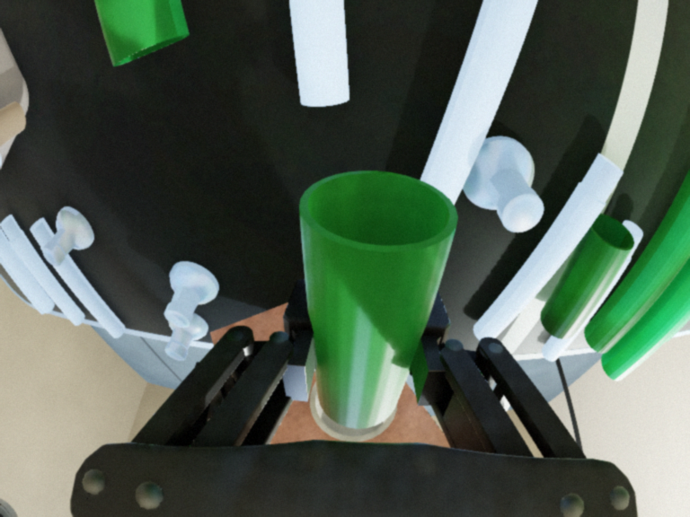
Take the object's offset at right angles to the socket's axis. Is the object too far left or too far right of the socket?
right
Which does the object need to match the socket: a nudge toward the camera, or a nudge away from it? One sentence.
It needs a nudge away from the camera.
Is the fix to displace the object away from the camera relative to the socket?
Yes
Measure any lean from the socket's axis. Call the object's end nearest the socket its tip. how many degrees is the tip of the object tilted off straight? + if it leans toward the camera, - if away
+4°
